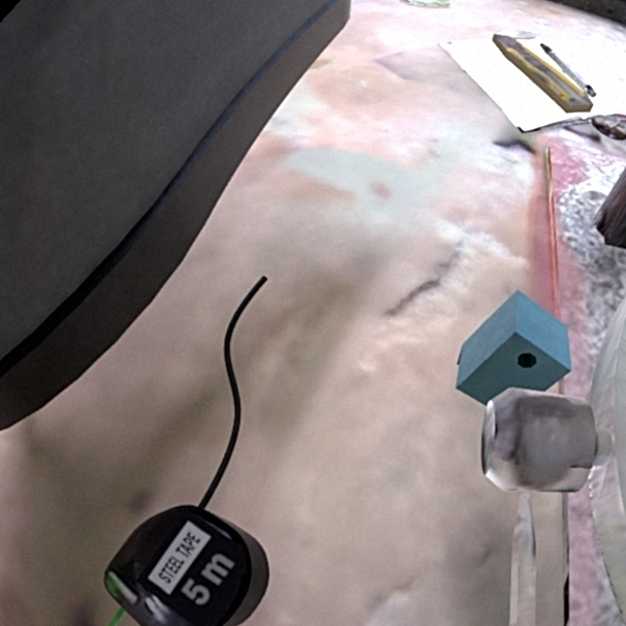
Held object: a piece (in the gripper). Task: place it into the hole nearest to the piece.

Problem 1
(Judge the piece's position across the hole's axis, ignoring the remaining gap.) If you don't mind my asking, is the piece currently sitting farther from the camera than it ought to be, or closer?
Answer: farther

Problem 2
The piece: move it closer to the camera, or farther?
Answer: Closer

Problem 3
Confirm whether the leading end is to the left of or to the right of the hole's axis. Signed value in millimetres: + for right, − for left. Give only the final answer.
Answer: -0.1

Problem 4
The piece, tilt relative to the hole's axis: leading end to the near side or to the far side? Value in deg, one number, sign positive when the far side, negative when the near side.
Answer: -3

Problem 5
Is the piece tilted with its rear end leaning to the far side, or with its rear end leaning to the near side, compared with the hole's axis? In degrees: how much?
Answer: 3 deg to the far side

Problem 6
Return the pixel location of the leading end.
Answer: [525, 495]

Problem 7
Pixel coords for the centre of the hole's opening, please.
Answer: [526, 360]

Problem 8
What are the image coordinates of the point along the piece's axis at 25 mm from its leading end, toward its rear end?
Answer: [524, 554]

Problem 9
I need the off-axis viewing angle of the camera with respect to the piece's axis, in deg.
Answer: 59

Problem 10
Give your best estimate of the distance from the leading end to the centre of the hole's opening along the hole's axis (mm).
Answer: 71.7

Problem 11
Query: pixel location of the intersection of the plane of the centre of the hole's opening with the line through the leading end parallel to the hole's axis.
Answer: [526, 370]

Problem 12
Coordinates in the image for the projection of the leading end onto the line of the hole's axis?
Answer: [525, 485]

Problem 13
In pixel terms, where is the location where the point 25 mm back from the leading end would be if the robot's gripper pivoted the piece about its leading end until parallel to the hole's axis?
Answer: [524, 553]
